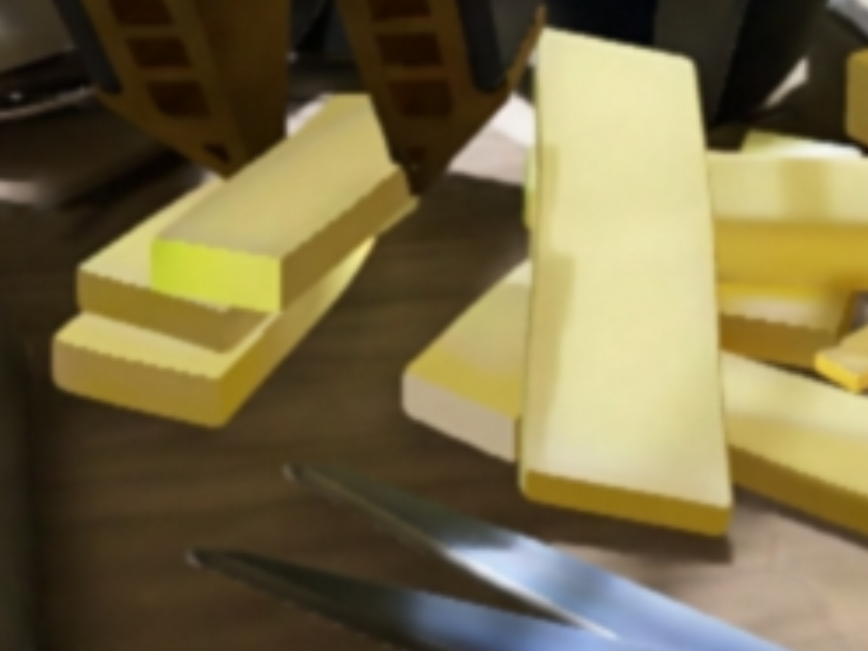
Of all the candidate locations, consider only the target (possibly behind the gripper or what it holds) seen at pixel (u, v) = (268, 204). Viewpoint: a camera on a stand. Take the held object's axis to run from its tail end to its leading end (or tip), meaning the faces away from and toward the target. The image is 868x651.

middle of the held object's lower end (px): (325, 212)
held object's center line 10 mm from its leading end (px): (321, 159)
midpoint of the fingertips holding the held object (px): (346, 180)
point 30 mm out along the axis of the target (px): (273, 59)
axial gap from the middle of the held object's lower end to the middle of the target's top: 7.3 mm
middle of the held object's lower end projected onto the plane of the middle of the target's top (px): (323, 248)
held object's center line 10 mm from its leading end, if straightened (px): (327, 162)
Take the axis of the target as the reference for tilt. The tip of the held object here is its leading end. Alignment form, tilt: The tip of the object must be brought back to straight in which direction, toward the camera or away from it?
The tip must be brought back 8° away from the camera.
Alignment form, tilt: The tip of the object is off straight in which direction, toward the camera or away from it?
The tip is off straight by 8° toward the camera.
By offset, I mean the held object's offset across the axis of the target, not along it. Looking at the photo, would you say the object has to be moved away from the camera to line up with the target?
Yes
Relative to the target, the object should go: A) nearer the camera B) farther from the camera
B
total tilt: 10 deg
